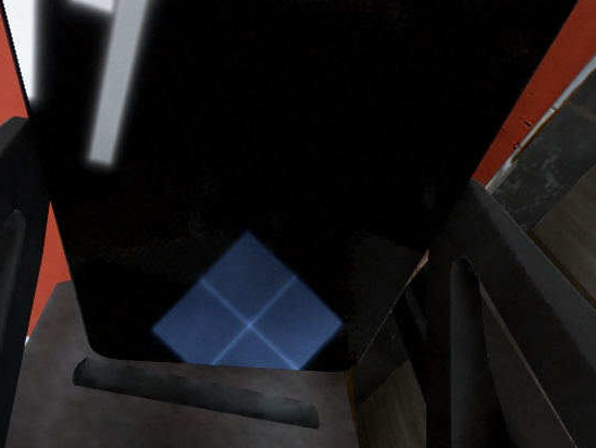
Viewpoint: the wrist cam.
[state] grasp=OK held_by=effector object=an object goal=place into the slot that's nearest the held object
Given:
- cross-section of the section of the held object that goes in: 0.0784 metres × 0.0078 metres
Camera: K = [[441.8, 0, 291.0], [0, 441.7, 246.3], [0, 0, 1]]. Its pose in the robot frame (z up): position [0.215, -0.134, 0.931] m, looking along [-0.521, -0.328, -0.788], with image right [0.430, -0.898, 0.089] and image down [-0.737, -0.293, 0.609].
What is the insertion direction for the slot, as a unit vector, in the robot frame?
[-1.00, 0.00, 0.00]

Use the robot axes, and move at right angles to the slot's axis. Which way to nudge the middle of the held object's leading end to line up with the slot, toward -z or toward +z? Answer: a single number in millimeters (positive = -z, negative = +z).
-1.9

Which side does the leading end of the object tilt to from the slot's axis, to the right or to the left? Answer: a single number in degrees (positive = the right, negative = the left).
10

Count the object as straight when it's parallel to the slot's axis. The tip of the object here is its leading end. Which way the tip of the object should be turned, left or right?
It should be turned to the left.

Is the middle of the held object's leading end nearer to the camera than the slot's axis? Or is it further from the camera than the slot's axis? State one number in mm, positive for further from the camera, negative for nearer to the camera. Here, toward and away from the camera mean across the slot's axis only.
2.0

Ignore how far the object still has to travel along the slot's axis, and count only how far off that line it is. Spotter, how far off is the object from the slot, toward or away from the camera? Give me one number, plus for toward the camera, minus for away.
-2.0 mm

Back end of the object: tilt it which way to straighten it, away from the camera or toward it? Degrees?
Away from the camera, 15°

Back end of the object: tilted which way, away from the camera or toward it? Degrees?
Toward the camera, 15°

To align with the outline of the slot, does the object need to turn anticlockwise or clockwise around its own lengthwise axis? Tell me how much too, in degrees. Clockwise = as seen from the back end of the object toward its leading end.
0°

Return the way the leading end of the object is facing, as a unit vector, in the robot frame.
[-0.95, -0.26, -0.16]
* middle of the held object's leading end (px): (229, 357)
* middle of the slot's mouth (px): (208, 395)
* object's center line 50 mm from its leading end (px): (249, 245)
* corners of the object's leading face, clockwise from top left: (108, 339), (341, 354), (343, 375), (102, 361)
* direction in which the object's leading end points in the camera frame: [-0.19, 0.68, 0.71]
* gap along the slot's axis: 17.5 mm
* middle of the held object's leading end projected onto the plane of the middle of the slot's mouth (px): (209, 390)
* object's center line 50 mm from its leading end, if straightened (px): (302, 233)
